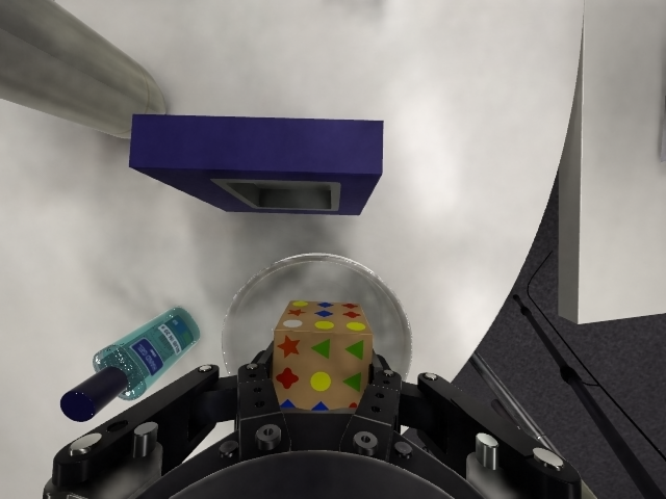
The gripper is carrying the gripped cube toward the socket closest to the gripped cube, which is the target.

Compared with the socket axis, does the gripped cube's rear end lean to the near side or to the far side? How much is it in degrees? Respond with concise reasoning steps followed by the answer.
Leading end at (324, 313)
50 mm back along its center line: (321, 386)
If it were straight, that would be at (321, 392)
The difference has a component of 5.6 px to the far side
At about 0.85 px/mm, that's 5.6 / 0.85 = 6.6 mm
Its rear end leans asin(6.6 / 50) = 8° that way, so its leading end points to the near side
Answer: 8 degrees to the far side
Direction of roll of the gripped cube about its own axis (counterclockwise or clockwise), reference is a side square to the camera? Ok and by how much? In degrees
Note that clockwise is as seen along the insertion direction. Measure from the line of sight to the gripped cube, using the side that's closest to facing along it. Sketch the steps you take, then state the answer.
Across its leading end, its midline runs from (282, 311) to (365, 314)
Square to the camera, that would run from (282, 311) to (365, 314)
So it's rolled about 0°
Answer: 0 degrees
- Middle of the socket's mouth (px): (287, 198)
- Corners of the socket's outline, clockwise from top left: (222, 182), (330, 185), (331, 209), (258, 207)
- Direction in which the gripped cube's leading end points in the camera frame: [0.04, -1.00, -0.08]
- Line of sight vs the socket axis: 76 degrees
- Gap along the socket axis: 74.0 mm
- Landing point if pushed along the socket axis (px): (328, 199)
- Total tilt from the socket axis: 8 degrees
